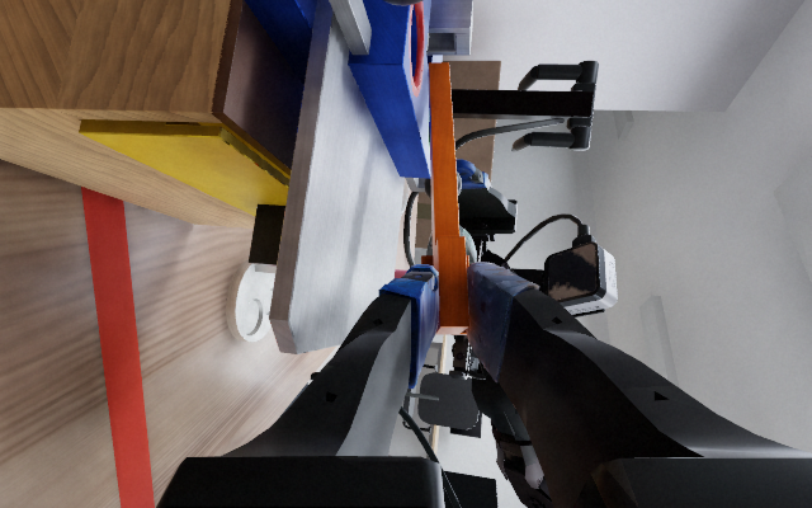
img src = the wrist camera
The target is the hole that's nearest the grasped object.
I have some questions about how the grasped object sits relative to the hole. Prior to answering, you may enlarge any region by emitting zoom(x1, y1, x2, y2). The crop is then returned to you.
zoom(350, 10, 490, 150)
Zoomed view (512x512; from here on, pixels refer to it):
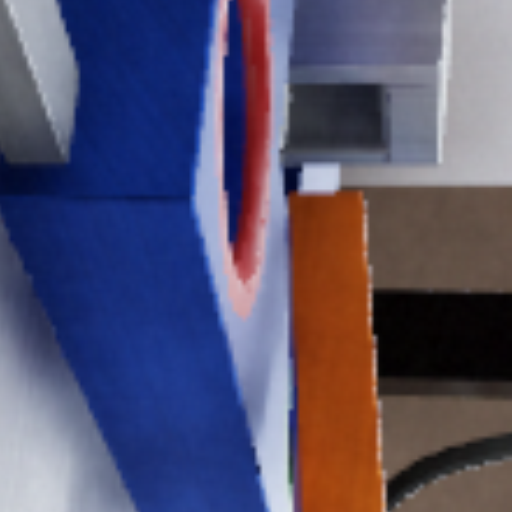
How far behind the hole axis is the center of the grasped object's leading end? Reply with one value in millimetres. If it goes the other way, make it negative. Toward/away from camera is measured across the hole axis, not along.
-1.7
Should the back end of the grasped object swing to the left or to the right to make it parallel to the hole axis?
left
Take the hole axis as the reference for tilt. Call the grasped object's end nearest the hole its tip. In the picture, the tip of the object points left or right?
left
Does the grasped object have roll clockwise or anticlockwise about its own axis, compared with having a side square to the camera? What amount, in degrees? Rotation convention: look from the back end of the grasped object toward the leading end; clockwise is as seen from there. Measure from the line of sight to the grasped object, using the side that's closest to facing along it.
clockwise, 6°
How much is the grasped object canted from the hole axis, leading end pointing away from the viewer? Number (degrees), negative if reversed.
9
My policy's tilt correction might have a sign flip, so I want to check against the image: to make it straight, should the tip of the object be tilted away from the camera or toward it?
The tip should be tilted toward the camera.
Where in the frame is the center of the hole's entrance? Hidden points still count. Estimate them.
(330, 118)
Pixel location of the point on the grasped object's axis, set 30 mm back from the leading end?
(332, 447)
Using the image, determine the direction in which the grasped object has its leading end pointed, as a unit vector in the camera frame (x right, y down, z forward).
[0.00, -0.96, 0.29]
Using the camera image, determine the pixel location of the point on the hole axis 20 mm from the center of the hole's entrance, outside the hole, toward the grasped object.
(313, 285)
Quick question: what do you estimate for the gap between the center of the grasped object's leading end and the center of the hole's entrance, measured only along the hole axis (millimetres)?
11.8 mm
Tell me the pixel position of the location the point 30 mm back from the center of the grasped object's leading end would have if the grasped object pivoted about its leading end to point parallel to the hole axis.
(298, 469)
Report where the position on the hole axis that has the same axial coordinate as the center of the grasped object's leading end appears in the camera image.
(320, 216)
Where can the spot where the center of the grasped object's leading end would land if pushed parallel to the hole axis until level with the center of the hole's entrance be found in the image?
(333, 107)
